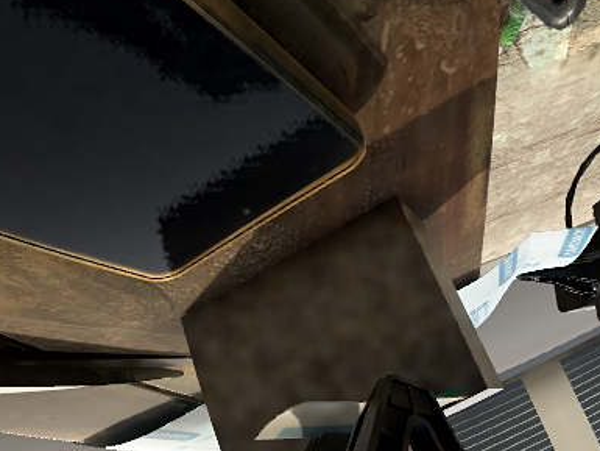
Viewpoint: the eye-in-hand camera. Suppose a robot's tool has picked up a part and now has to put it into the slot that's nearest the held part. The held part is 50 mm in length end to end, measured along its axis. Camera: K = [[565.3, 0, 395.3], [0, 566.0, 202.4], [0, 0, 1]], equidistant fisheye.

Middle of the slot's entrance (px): (430, 402)
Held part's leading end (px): (437, 411)
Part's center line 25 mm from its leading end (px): (367, 415)
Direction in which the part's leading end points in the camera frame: [0.71, 0.21, 0.67]
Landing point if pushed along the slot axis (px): (460, 408)
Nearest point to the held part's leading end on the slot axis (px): (402, 404)
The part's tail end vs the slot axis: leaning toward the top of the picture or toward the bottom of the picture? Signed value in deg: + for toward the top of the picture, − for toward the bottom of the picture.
-1.3
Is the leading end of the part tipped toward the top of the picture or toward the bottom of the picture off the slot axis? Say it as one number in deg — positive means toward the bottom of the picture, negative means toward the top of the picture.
-1.3
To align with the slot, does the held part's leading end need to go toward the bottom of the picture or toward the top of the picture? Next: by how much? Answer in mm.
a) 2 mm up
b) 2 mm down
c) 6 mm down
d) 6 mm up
a
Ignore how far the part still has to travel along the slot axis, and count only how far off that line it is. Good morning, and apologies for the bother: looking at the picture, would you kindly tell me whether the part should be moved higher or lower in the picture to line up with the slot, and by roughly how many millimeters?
Higher, by 2 mm
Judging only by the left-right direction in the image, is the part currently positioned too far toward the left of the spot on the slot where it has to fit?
No
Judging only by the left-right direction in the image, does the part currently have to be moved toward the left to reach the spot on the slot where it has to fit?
Yes
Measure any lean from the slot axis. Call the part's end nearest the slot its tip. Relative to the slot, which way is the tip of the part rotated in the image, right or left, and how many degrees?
Right, 26.4 degrees
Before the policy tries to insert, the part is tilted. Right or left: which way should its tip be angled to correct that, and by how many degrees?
Left, 26.4 degrees
